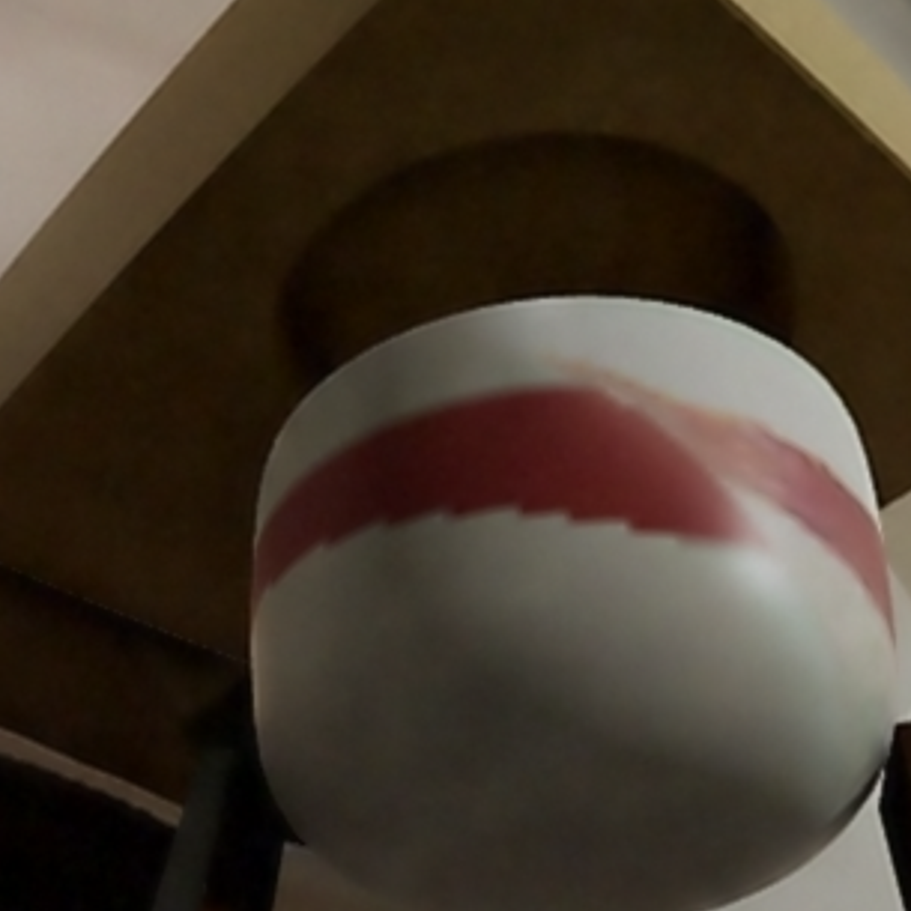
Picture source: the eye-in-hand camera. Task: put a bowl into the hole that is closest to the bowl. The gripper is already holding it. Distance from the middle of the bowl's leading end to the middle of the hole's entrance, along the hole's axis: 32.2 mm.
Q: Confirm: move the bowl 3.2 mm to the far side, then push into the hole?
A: Not yet. Tilt the bowl's rear end 3° right, pivoting on its leading end. Then make that move, and slide it straight in.
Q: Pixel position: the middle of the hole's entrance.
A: (538, 345)
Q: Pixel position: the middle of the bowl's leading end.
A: (563, 508)
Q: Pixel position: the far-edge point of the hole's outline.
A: (561, 502)
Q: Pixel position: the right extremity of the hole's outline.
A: (798, 305)
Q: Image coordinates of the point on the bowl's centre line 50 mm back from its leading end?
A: (588, 875)
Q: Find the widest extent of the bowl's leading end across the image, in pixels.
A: 598 px
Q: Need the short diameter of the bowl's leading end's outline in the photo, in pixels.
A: 361 px
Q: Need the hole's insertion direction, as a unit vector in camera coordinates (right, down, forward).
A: [-0.07, -0.72, 0.69]
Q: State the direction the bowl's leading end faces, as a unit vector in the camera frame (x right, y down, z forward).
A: [-0.01, -0.72, 0.69]
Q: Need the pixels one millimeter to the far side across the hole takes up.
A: 4.7
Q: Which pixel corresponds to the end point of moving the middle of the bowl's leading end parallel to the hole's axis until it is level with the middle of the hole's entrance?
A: (537, 329)
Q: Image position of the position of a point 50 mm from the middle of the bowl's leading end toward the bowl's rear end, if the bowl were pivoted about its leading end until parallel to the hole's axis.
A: (614, 873)
